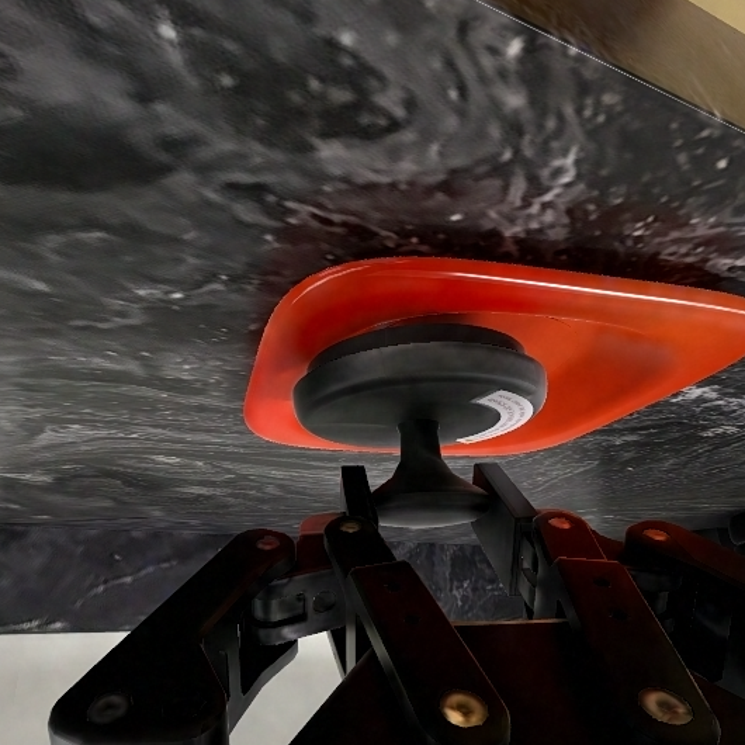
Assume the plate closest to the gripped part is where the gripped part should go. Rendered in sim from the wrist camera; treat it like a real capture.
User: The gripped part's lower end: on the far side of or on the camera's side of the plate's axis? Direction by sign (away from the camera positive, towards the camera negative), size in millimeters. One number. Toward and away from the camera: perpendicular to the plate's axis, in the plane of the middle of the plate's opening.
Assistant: -34
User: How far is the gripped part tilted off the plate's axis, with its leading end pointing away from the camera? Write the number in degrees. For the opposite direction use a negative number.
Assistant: -1.7
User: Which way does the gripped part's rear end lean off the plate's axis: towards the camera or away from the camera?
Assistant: away
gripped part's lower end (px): [413, 371]
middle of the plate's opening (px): [461, 400]
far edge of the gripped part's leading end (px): [420, 404]
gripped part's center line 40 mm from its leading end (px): [424, 501]
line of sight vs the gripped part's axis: 68.6°
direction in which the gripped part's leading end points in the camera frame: [-0.02, -0.94, 0.34]
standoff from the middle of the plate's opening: 2 mm
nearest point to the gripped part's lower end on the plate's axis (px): [462, 404]
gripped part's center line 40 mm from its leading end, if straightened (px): [423, 501]
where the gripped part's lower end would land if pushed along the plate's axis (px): [413, 367]
